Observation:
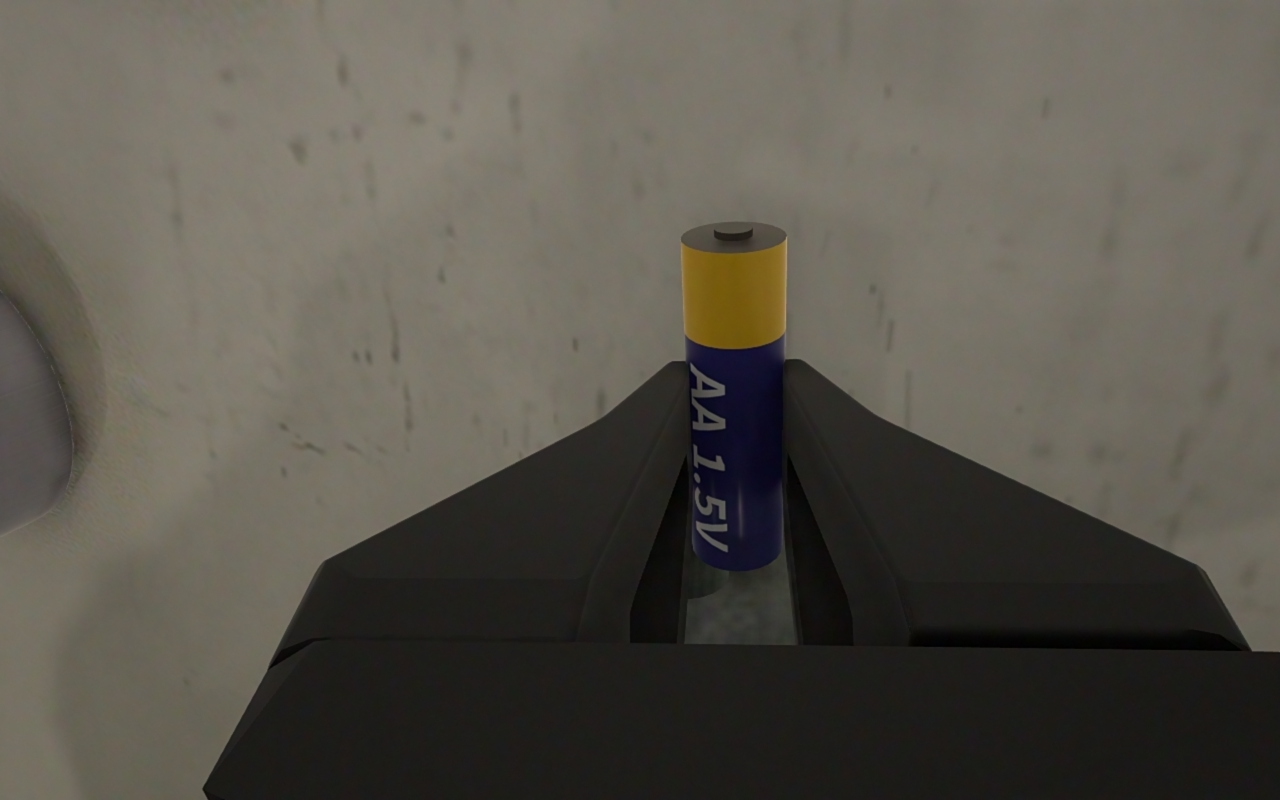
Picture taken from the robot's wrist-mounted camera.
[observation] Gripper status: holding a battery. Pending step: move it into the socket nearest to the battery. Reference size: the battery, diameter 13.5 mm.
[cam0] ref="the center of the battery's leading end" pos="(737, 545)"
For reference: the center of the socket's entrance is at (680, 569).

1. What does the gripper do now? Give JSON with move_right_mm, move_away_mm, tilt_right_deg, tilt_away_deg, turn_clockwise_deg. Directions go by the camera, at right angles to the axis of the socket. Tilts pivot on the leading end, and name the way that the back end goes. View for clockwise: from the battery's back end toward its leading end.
{"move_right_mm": -8.3, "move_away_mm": -2.8, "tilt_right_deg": 5, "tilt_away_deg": 3, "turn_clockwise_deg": 0}
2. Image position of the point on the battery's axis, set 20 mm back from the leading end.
(735, 430)
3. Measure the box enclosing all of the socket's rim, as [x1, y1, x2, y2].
[631, 542, 729, 599]
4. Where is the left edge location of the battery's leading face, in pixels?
(692, 544)
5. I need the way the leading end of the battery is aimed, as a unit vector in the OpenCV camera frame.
[0.06, 0.89, 0.45]
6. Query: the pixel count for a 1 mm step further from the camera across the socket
3.8
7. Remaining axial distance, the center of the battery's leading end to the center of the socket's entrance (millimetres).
3 mm
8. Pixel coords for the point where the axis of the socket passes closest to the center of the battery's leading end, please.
(681, 550)
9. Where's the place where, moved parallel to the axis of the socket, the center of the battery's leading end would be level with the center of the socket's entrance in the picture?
(735, 564)
